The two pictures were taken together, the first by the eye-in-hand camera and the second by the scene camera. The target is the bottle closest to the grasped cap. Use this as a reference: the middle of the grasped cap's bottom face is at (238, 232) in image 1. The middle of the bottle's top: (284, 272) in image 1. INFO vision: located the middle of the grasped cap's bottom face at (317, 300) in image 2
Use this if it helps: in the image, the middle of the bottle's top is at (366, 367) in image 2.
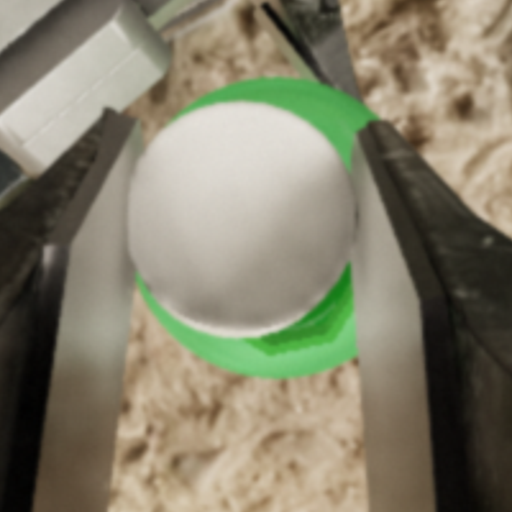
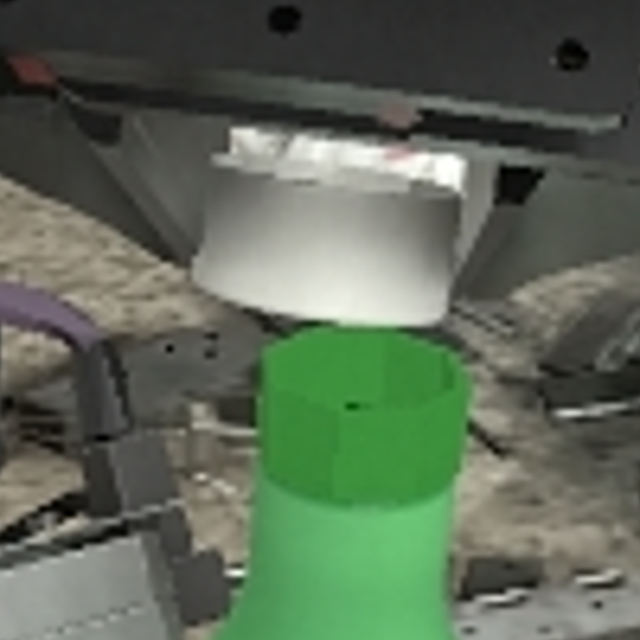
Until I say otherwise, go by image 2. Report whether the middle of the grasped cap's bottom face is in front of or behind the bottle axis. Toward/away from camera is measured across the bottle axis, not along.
behind
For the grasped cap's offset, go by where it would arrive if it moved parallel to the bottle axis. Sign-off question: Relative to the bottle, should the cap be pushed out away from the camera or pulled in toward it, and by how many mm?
In toward the camera, 6.5 mm
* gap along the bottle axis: 5.1 mm
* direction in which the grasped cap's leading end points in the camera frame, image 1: [-0.02, 0.39, 0.92]
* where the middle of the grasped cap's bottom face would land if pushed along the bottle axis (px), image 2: (314, 340)
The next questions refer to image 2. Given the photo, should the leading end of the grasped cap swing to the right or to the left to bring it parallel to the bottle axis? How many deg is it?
right, 3°
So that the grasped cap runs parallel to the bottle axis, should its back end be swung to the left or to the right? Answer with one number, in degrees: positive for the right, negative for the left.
-3
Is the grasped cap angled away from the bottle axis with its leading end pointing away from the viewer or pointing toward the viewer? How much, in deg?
toward, 13°
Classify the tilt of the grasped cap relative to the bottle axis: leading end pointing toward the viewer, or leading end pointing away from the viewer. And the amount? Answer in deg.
toward, 13°
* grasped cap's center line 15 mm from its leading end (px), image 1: (240, 212)
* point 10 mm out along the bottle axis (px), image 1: (285, 280)
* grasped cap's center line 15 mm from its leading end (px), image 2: (336, 173)
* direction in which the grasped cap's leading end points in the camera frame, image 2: [-0.14, 0.98, 0.17]
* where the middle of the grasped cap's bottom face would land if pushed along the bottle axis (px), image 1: (239, 229)
